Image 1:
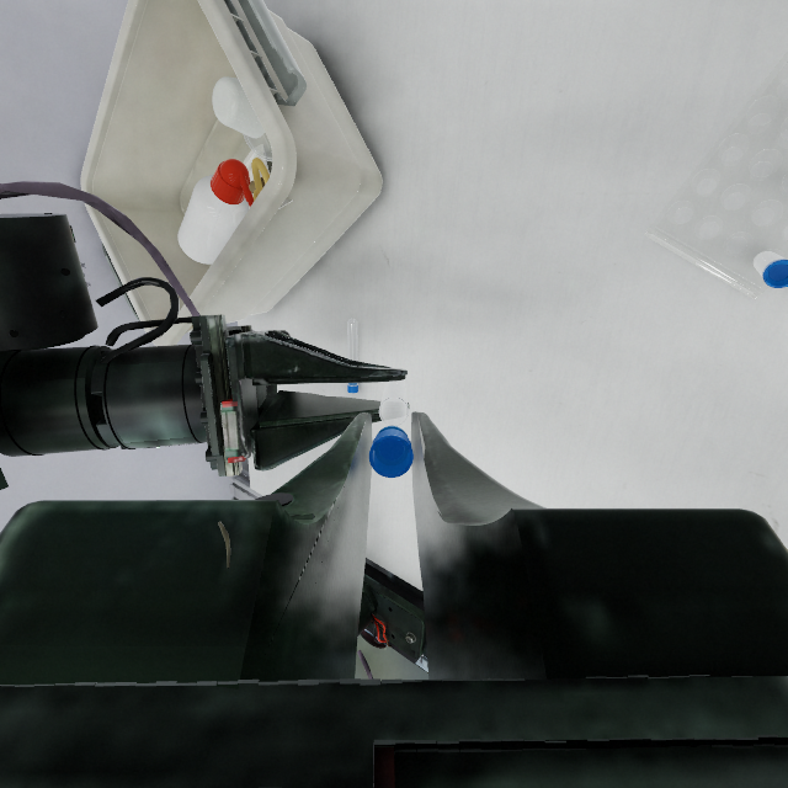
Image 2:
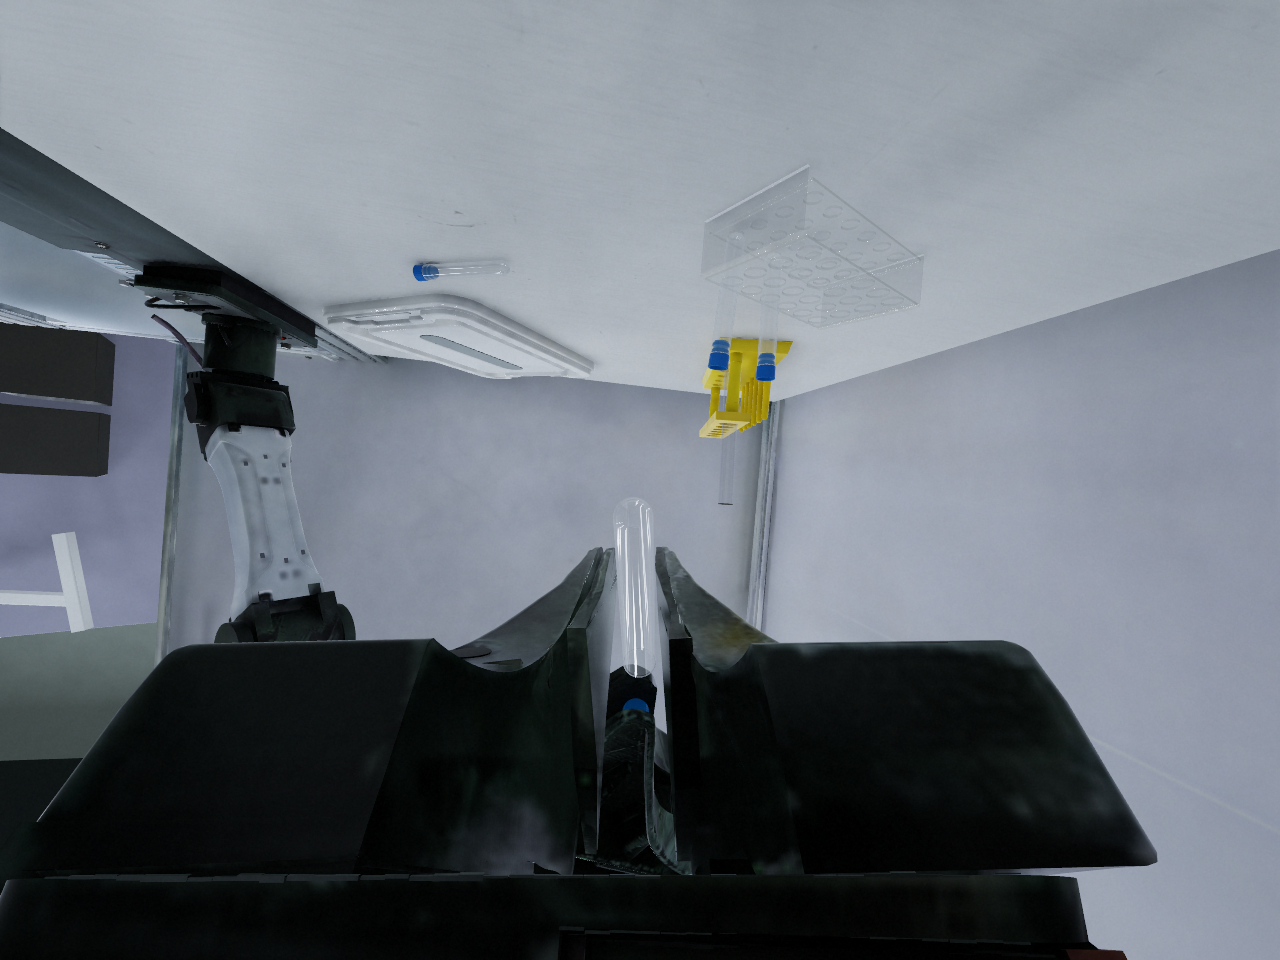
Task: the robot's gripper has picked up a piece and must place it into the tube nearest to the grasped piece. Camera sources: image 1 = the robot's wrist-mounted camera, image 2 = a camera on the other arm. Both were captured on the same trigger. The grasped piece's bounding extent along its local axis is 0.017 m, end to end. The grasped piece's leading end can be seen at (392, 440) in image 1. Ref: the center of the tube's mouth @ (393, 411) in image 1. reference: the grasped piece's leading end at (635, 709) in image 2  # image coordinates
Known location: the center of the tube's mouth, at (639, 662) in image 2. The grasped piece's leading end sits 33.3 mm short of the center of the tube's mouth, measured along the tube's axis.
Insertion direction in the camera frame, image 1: [0.01, -0.17, 0.98]
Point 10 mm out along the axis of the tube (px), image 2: (640, 677)

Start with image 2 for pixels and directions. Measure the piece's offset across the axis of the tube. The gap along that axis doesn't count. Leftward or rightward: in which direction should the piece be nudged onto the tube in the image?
Rightward

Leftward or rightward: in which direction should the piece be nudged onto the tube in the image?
Rightward
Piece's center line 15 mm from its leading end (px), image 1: (391, 455)

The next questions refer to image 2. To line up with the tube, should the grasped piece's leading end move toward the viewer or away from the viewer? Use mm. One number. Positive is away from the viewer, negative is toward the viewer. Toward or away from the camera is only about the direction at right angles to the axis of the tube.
0.2

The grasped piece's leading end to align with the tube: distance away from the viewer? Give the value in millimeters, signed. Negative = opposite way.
0.2
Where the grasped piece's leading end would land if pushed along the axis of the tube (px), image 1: (393, 417)
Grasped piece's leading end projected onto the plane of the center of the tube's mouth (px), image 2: (632, 663)
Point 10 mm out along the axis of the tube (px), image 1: (393, 417)

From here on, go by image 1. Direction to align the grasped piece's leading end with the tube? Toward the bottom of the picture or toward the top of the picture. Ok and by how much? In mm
Up, 2.4 mm
